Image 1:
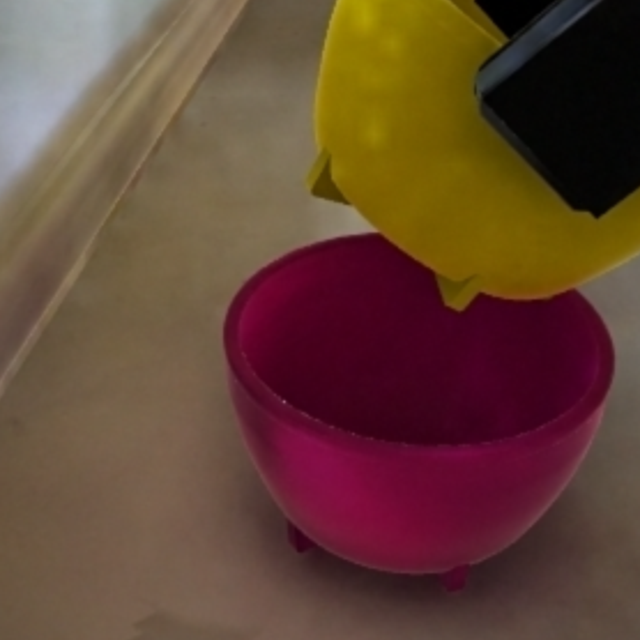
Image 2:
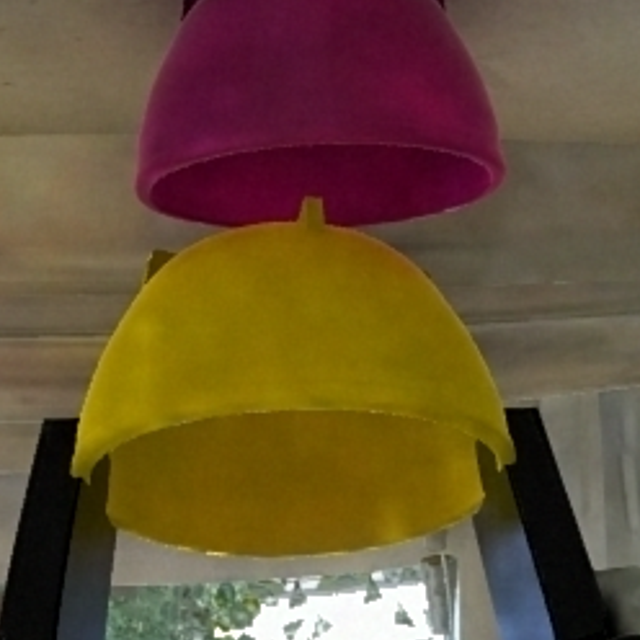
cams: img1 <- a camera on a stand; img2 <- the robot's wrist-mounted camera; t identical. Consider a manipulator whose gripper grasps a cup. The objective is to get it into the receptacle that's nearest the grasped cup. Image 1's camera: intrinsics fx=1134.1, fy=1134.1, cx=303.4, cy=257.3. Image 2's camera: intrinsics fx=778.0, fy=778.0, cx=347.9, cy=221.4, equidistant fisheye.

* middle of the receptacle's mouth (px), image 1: [417, 326]
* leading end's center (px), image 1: [423, 221]
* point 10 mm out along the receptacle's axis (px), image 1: [422, 270]
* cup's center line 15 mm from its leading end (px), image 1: [480, 142]
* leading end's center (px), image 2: [286, 290]
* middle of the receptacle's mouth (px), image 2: [320, 195]
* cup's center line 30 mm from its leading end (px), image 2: [293, 470]
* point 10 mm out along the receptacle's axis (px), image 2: [323, 257]
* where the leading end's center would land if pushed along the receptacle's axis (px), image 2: [282, 196]
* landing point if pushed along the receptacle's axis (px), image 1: [415, 304]
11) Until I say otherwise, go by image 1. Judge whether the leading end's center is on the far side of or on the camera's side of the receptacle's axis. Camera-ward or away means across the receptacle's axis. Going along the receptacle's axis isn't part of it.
far side
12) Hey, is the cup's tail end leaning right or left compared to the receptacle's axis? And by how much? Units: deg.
right, 28 deg
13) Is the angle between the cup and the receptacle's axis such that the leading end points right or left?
left
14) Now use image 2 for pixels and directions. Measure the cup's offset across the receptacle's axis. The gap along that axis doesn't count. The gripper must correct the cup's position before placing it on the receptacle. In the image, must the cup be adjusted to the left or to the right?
To the right
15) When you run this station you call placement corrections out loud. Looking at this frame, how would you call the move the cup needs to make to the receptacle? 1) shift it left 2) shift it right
2
